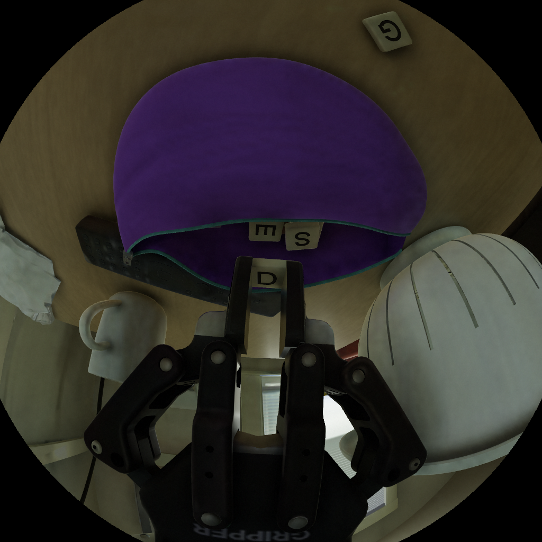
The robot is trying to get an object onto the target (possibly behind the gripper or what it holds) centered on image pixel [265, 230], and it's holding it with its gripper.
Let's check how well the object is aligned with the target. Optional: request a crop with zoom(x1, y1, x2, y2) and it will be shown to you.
zoom(210, 190, 320, 300)
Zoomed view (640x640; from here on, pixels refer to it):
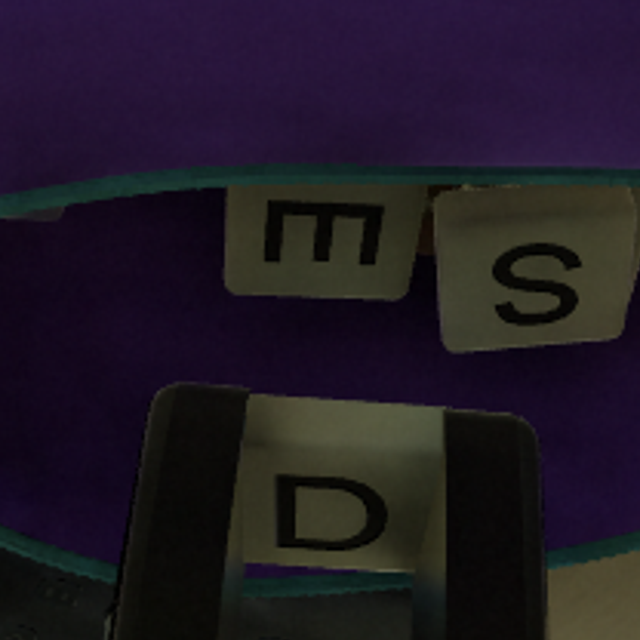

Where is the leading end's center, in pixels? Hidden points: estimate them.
x=335, y=466

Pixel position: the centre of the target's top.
x=323, y=233

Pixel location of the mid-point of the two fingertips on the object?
x=335, y=466

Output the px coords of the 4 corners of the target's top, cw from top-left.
x=227, y=152, x=435, y=162, x=408, y=305, x=222, y=299

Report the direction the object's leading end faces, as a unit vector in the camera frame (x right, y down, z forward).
[0.04, -0.82, 0.57]

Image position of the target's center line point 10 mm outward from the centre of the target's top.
x=326, y=307

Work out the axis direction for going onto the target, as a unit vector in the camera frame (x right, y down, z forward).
[-0.05, -0.81, 0.59]

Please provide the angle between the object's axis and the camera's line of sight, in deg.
55.4 degrees

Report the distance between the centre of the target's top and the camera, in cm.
11.6 cm

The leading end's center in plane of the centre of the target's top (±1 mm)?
no

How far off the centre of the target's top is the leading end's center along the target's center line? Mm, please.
26.6 mm

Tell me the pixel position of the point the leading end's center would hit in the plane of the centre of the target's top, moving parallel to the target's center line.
x=326, y=245

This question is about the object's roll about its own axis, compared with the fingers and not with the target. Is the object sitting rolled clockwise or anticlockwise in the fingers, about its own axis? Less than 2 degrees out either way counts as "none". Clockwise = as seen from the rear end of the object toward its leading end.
none

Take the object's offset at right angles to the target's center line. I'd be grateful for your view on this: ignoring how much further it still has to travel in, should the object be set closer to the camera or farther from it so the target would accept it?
closer

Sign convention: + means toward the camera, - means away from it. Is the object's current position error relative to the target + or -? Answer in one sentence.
The error is -.

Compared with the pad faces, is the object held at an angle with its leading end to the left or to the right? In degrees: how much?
left, 0.2 degrees

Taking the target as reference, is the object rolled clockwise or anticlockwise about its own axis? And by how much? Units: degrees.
anticlockwise, 2.3 degrees

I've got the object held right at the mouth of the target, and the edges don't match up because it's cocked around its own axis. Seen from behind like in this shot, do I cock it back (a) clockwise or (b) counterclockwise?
a

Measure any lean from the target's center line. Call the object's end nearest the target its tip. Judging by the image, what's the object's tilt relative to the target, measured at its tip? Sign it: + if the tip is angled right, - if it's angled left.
4.9°

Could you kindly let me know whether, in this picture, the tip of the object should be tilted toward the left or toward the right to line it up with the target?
The tip should be tilted toward the left.
